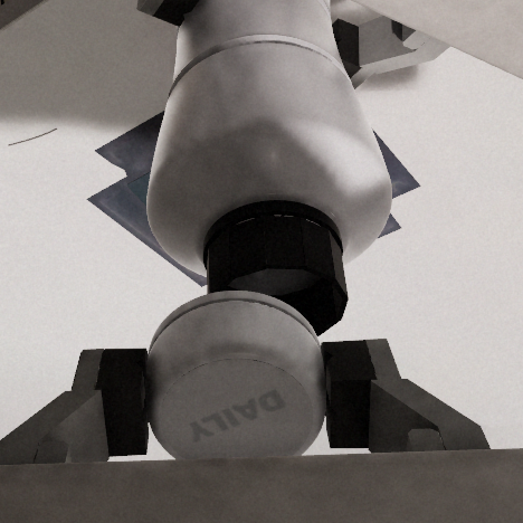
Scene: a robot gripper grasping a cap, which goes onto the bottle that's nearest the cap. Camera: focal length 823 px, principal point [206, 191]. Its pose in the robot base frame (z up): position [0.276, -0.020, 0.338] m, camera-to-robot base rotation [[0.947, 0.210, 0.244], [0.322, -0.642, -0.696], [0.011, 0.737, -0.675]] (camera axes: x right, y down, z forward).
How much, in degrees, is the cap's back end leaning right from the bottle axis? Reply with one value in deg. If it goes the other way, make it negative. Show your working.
Leading end at [234, 360]
10 mm back along its center line: [235, 390]
If it were straight, that would be at [236, 399]
The difference has a component of 0.3 px right
At about 4.5 px/mm, that's 0.3 / 4.5 = 0.1 mm
Its back end leans asin(0.1 / 10) = 1° that way, so its leading end points left
Final answer: 1
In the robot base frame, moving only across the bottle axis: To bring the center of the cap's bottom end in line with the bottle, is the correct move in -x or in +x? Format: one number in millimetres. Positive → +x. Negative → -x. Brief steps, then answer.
Move right ≈ 10.8 mm, along [0.92, 0.39, 0.00]
Move away from the camera ≈ 0.6 mm, along [0.39, -0.92, 0.00]
x: 10.8 × 0.92 + 0.6 × 0.39 = 10.2 mm
Final answer: 10.2
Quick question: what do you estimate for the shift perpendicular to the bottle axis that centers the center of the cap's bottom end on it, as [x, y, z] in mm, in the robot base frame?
[10.2, 3.7, 0.0]
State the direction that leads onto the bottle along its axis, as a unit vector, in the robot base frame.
[0.00, 0.00, -1.00]
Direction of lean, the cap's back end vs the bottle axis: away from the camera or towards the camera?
towards
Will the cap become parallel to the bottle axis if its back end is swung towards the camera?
no
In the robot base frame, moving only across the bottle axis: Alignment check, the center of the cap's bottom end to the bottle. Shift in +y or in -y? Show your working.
Move right ≈ 10.8 mm, along [0.92, 0.39, 0.00]
Move away from the camera ≈ 0.6 mm, along [0.39, -0.92, 0.00]
y: 10.8 × 0.39 + 0.6 × -0.92 = 3.7 mm
Final answer: +y
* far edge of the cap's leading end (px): [239, 425]
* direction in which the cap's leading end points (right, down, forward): [0.01, -0.47, 0.88]
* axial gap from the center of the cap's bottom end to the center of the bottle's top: 14.4 mm
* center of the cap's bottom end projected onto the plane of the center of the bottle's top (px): [232, 308]
